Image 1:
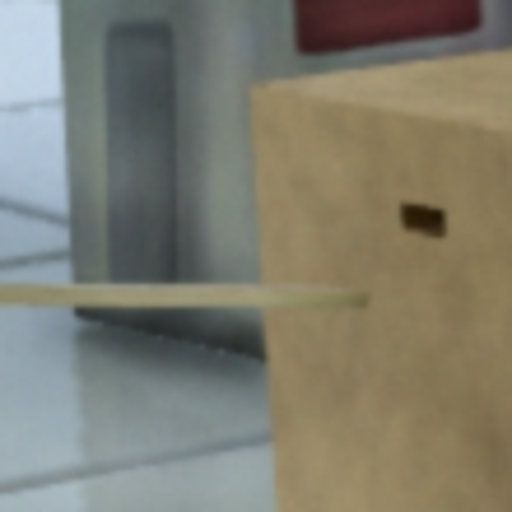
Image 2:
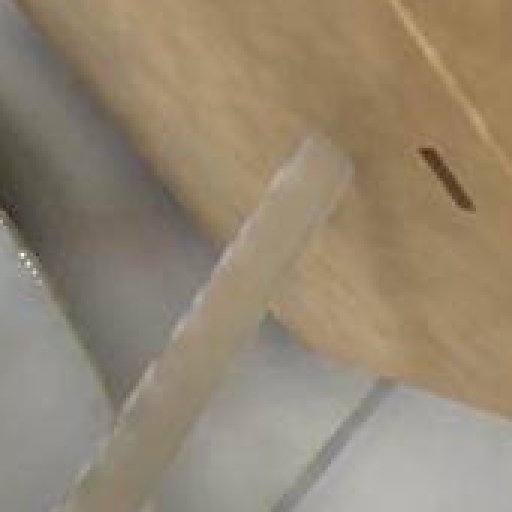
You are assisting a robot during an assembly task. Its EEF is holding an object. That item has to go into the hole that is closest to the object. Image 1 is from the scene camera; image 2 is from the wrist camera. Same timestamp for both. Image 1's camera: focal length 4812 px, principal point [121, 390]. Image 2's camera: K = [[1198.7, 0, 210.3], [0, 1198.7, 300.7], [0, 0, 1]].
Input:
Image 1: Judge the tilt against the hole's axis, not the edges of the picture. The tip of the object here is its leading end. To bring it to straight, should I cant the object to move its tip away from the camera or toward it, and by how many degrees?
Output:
Tip toward the camera, 9°
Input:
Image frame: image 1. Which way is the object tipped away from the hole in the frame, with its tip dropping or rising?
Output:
dropping
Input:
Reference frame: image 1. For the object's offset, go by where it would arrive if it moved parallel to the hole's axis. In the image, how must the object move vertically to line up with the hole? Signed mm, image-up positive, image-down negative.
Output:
+5.0 mm
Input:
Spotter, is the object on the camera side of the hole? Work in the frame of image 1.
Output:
No
